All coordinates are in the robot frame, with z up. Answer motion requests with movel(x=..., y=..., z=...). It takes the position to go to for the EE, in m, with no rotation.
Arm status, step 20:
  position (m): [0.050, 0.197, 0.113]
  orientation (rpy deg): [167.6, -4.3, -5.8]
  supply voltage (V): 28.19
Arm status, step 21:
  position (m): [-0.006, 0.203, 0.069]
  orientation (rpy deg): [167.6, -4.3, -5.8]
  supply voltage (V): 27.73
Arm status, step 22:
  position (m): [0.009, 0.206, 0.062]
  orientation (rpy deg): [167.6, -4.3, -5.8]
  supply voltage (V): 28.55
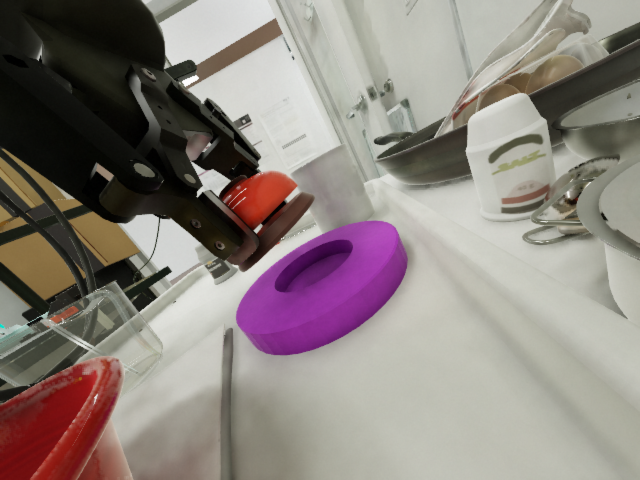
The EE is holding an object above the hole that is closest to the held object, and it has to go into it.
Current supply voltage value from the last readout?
28.55 V
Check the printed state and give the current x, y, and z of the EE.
[0.009, 0.206, 0.062]
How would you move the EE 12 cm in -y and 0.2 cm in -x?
movel(x=0.007, y=0.086, z=0.062)
